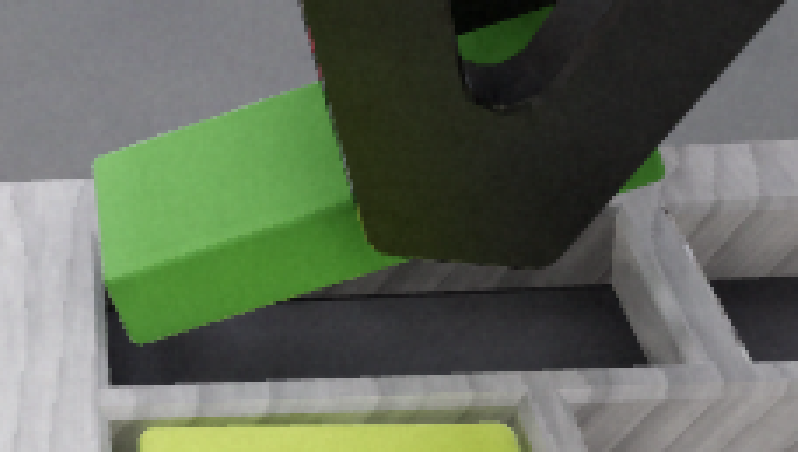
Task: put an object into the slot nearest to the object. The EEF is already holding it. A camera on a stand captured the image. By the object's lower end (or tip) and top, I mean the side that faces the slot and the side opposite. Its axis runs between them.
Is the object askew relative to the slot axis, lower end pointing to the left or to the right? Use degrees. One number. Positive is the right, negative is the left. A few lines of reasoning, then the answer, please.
Lower end at (371, 204)
10 mm back along its center line: (332, 107)
If it were straight, that would be at (370, 99)
The difference has a component of 37.9 px to the left
At about 12.81 px/mm, that's 37.9 / 12.81 = 3.0 mm
Its top leans asin(3.0 / 10) = 17° that way, so its lower end points to the right
So: 17
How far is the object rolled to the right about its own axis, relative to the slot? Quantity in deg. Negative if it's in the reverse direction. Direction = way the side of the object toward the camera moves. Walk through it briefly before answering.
Across its lower end, its midline runs from (126, 283) to (633, 118)
Matched to the slot, that would run from (126, 279) to (635, 122)
So it's rolled about 2° to the right
So: 2
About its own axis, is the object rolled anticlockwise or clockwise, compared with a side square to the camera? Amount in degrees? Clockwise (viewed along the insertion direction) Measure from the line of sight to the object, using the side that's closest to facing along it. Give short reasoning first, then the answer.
Across its lower end, its midline runs from (126, 283) to (633, 118)
Square to the camera, that would run from (127, 288) to (630, 114)
So it's rolled about 2° clockwise
So: 2° clockwise
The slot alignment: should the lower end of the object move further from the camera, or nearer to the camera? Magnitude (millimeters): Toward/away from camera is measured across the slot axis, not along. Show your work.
Lower end at (371, 204), slot at (370, 292)
Gap along the axis ≈ 8.7 mm
Pushed straight in, it lands at (371, 290)
Its miss has a component of 2.2 px further from the camera
Scale that way ≈ 6.87 px/mm
Offset = 2.2 / 6.87 = 0.3 mm
So: 0.3 mm nearer
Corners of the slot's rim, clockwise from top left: (96, 233), (618, 208), (695, 362), (102, 383)
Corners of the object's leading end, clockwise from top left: (119, 222), (598, 61), (672, 182), (134, 352)
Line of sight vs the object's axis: 55°
